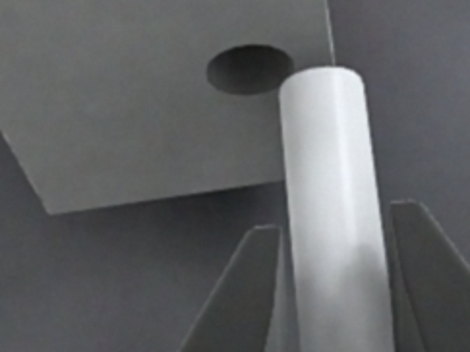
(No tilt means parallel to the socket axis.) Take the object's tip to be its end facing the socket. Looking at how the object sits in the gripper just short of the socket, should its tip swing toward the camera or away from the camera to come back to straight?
Its tip should swing 9.6° away from the camera.
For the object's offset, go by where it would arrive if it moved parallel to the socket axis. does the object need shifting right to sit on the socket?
no
